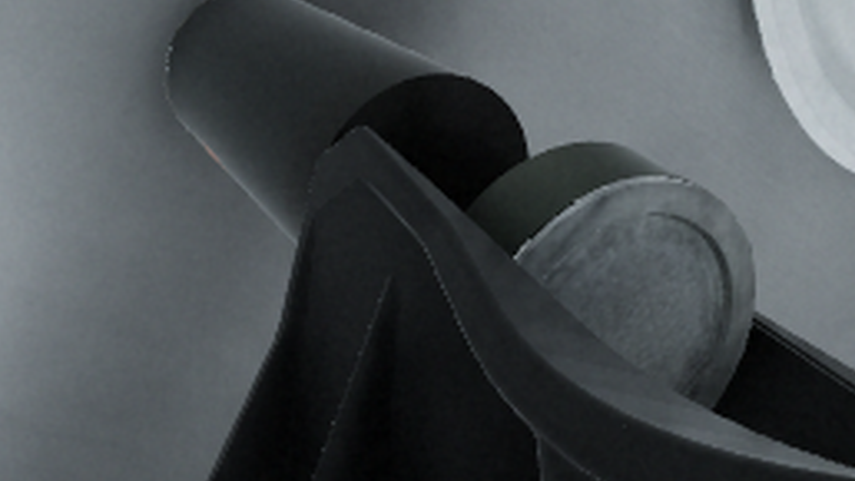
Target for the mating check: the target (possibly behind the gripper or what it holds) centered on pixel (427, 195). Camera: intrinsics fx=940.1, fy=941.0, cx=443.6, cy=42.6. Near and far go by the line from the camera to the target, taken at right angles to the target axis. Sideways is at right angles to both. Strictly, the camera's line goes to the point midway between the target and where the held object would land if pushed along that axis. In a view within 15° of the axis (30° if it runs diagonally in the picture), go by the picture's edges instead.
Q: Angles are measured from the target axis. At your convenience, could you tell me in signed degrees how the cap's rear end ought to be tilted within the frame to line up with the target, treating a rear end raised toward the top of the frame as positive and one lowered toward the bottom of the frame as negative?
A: +4°
